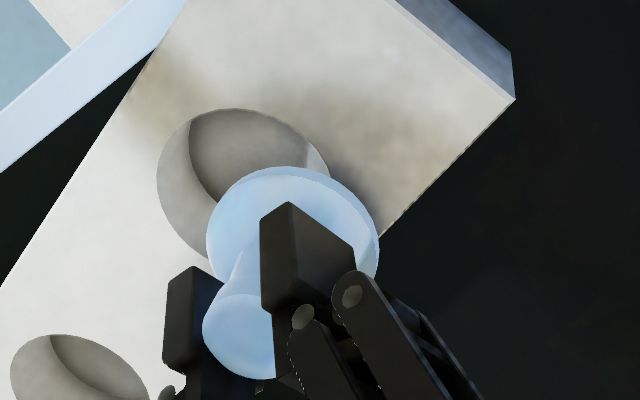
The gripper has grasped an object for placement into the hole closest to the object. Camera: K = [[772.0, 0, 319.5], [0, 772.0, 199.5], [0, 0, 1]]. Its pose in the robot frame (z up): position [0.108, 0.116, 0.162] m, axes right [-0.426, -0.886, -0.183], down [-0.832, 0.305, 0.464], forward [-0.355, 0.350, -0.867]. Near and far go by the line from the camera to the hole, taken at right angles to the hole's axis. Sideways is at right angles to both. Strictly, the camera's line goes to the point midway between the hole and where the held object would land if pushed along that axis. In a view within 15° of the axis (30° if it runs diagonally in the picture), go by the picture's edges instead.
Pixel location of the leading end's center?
(294,244)
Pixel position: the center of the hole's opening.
(244,194)
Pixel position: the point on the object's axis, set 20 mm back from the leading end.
(269,298)
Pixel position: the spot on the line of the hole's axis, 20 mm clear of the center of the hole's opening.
(214,245)
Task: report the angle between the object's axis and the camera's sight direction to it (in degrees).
33
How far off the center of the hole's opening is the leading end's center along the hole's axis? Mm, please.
1 mm
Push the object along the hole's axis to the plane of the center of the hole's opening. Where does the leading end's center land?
(294,242)
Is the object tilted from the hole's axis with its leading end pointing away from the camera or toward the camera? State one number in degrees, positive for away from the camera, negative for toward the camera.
1
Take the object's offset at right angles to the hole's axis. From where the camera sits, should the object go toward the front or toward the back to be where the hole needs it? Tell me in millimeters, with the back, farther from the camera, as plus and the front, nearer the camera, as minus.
-5 mm
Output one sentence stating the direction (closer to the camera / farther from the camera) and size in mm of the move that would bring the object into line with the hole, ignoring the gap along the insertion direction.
Move it 5 mm closer to the camera.
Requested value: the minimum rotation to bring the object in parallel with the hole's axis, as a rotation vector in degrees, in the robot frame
[0, -1, 0]
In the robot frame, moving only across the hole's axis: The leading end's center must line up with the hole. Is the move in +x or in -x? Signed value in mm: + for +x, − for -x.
14
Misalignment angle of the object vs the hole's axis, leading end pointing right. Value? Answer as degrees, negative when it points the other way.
1
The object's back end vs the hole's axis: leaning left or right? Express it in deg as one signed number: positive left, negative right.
1
